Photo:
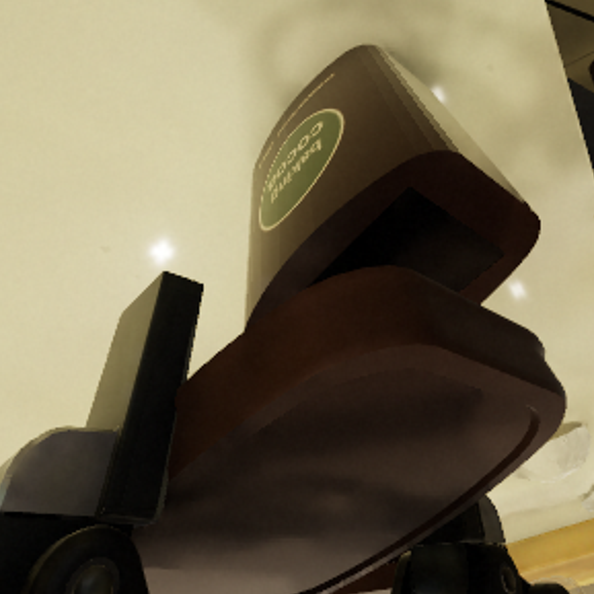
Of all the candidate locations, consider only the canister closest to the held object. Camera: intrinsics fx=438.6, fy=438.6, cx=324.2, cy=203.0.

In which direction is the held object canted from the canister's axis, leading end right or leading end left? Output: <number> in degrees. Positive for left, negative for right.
6.0

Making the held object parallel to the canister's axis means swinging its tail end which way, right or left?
Left

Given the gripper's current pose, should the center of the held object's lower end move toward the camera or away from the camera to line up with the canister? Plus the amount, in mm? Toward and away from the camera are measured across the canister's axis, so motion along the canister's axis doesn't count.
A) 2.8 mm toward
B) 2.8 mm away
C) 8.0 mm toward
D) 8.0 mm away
D

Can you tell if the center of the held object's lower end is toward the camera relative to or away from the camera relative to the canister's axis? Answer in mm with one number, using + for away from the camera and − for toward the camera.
-8.0

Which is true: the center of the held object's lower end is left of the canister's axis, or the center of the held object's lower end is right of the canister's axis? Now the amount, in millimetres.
Left, 26.5 mm

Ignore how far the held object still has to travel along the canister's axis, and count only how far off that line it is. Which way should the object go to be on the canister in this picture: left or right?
right

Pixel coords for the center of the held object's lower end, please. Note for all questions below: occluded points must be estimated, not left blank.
[307, 453]

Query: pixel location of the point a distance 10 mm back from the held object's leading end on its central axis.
[316, 506]

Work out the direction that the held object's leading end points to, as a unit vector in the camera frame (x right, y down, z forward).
[-0.21, -0.56, 0.80]

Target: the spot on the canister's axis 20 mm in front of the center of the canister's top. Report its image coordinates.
[401, 344]

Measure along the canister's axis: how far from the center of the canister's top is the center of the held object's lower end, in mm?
47.4 mm

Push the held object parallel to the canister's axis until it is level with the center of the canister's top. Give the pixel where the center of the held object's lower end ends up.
[295, 288]
